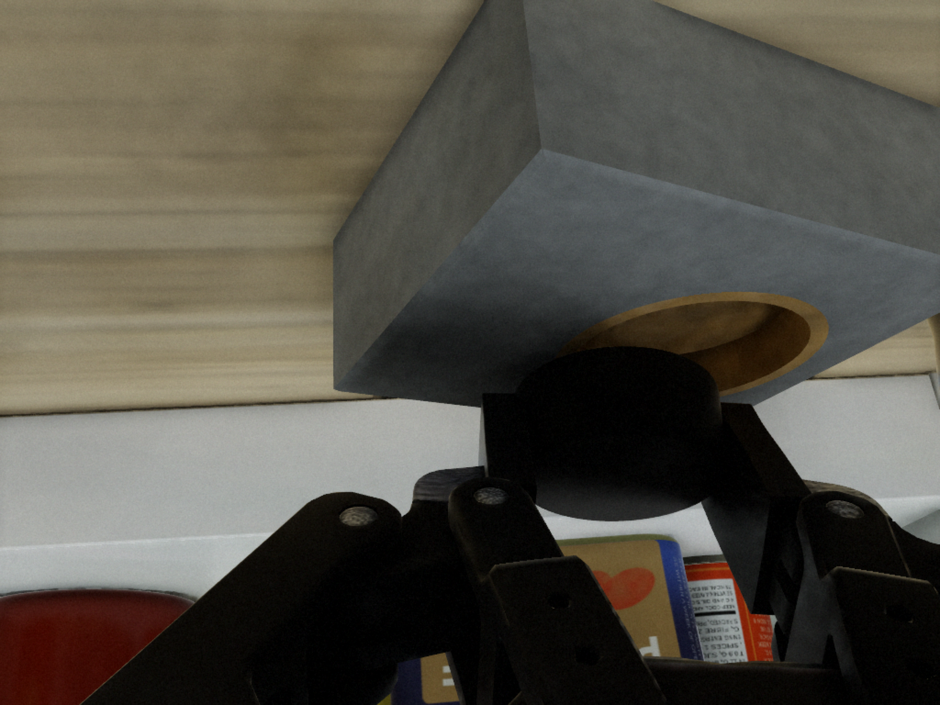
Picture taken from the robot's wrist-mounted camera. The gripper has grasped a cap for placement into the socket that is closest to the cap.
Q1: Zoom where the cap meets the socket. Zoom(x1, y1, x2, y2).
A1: zoom(350, 125, 930, 705)
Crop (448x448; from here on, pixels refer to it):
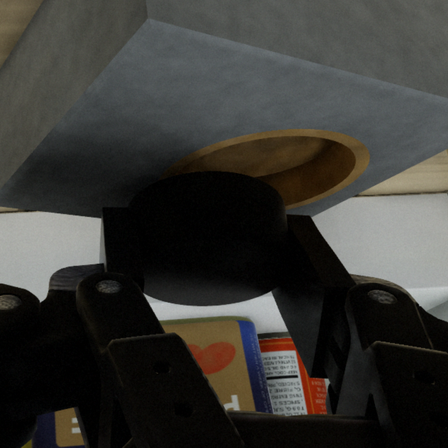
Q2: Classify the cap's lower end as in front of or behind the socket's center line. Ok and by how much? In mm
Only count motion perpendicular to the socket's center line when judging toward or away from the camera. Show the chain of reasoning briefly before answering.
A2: Leading end at (203, 214), socket at (260, 179)
Gap along the axis ≈ 5.0 mm
Pushed straight in, it lands at (201, 195)
Its miss has a component of 7.4 px away from the viewer
Scale that way ≈ 1.54 px/mm
Offset = 7.4 / 1.54 = 4.8 mm
=> 4.8 mm behind
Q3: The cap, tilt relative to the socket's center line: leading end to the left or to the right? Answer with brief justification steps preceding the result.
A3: Leading end at (203, 214)
10 mm back along its center line: (206, 250)
If it were straight, that would be at (209, 252)
The difference has a component of 2.0 px to the left
At about 4.19 px/mm, that's 2.0 / 4.19 = 0.5 mm
Its rear end leans asin(0.5 / 10) = 3° that way, so its leading end points to the right
=> right
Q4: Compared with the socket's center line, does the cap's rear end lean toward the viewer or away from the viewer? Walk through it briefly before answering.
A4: If it were straight, the cap would be seen about 70° from end-on
It's seen about 60° from end-on
Its rear end leans 70 - 60 = 10° toward the viewer, so its leading end points away from the viewer
=> toward
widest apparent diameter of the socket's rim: 188 px
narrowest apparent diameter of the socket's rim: 71 px
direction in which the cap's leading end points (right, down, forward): [0.02, -0.83, 0.56]
